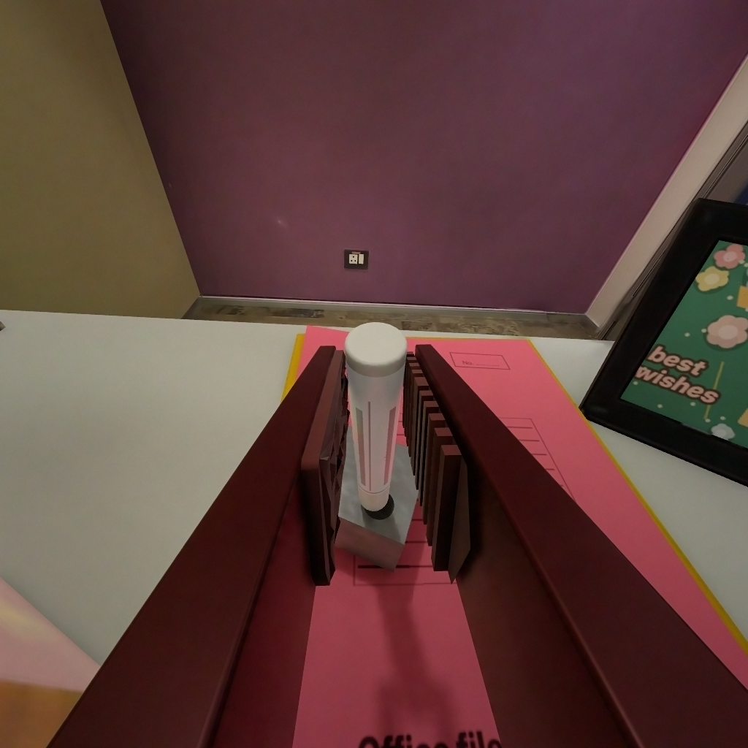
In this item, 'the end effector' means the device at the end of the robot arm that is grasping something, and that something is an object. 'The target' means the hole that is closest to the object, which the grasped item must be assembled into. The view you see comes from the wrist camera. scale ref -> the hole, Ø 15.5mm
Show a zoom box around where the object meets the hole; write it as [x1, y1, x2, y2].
[320, 400, 460, 540]
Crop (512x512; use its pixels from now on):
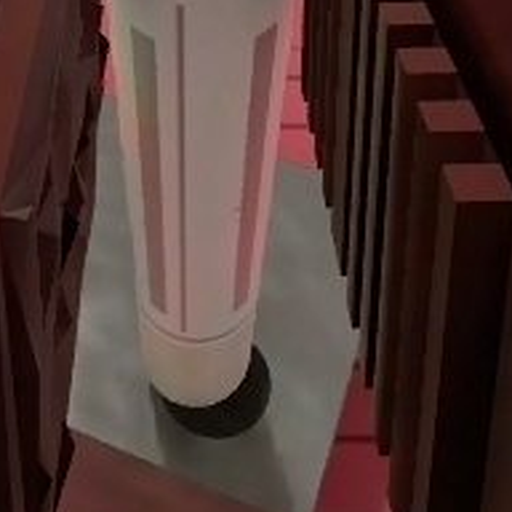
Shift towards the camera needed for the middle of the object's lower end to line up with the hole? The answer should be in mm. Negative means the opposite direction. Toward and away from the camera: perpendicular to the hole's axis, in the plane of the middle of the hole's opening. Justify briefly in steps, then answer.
Bottom at (196, 351), hole at (215, 380)
Gap along the axis ≈ 4.5 mm
Pushed straight in, it lands at (193, 367)
Its miss has a component of 8.5 px farther from the camera
Scale that way ≈ 7.13 px/mm
Offset = 8.5 / 7.13 = 1.2 mm
Answer: +1.2
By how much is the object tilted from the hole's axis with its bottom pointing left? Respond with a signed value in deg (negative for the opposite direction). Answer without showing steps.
-3
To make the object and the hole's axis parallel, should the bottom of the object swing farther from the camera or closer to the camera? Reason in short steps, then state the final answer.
If it were straight, the object would be seen about 26° from end-on
It's seen about 18° from end-on
Its upper end leans 26 - 18 = 8° closer to the camera, so its bottom points farther from the camera
Answer: closer
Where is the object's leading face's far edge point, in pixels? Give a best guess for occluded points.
(206, 299)
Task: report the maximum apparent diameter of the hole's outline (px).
115
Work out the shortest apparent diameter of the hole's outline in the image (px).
109
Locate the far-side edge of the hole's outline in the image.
(224, 327)
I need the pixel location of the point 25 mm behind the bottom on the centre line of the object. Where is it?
(197, 281)
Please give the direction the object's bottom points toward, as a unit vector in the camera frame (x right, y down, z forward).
[-0.01, 0.64, 0.77]
